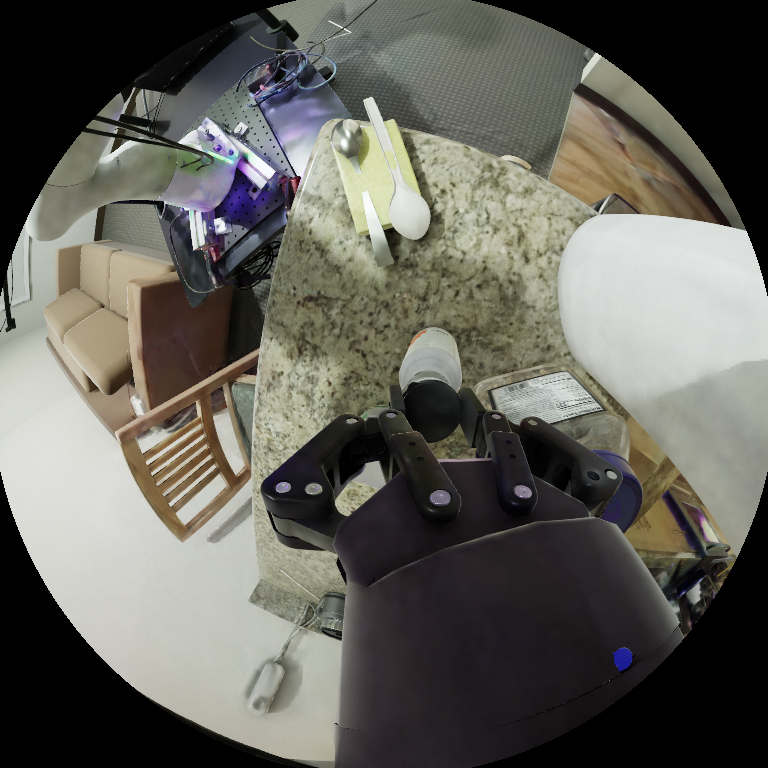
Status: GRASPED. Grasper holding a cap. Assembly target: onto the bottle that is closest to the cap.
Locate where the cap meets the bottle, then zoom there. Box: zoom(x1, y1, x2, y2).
zoom(360, 320, 490, 450)
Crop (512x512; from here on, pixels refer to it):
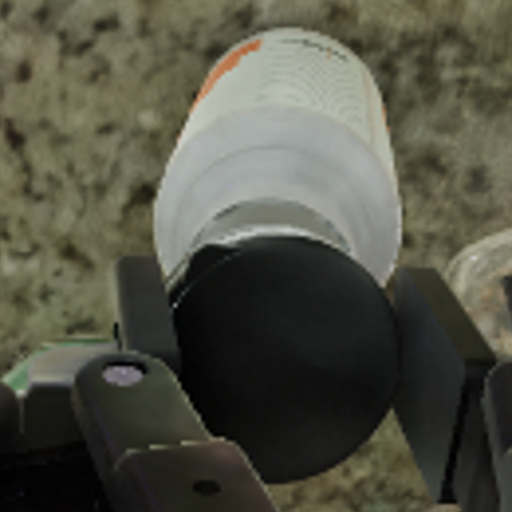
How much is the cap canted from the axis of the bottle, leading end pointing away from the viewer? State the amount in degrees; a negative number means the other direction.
16
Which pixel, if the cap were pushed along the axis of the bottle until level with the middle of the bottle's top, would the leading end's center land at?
(271, 295)
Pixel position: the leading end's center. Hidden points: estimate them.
(265, 344)
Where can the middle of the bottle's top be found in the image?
(270, 280)
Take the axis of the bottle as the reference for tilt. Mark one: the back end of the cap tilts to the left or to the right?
right
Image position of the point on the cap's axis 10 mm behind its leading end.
(274, 359)
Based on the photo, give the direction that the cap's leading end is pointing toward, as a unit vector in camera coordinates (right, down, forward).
[0.01, -0.16, 0.99]
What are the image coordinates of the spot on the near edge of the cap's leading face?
(275, 223)
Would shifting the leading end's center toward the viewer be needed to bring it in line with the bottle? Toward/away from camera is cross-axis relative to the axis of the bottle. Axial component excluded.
yes
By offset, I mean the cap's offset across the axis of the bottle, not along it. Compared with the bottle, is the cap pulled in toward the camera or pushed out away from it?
Pushed out
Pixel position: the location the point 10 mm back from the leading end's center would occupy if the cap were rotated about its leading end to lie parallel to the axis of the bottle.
(261, 374)
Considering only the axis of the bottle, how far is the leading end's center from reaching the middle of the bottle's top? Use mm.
18.5 mm
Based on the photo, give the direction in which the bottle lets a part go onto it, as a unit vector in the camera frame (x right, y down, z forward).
[0.20, -0.40, 0.89]
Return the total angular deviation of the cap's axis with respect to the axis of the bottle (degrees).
19
